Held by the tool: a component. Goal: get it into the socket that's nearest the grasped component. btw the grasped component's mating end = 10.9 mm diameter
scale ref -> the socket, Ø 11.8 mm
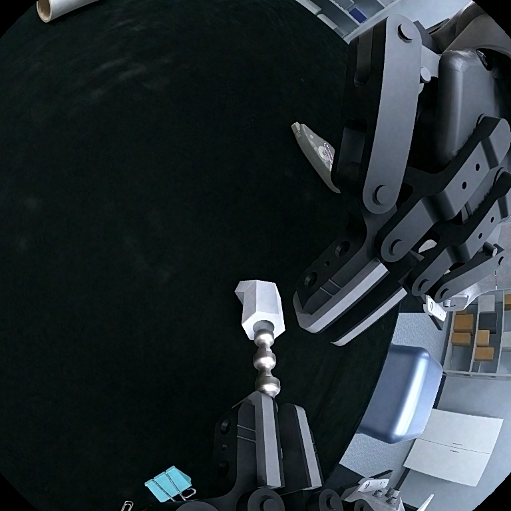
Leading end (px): [264, 335]
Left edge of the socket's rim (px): [252, 328]
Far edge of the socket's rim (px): [263, 335]
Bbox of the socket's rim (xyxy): [252, 319, 274, 335]
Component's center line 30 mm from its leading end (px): [264, 380]
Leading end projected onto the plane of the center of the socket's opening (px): [264, 332]
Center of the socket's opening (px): [263, 328]
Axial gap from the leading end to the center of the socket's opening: 2.2 mm
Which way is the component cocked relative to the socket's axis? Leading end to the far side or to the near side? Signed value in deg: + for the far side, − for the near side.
0
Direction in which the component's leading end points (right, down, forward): [0.01, -0.42, 0.91]
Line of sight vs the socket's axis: 42°
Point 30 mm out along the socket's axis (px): [264, 371]
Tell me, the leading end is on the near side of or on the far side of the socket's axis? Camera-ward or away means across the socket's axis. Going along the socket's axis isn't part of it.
Far side
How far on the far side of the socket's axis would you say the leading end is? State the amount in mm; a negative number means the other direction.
+3.4
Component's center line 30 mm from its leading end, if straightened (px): [265, 380]
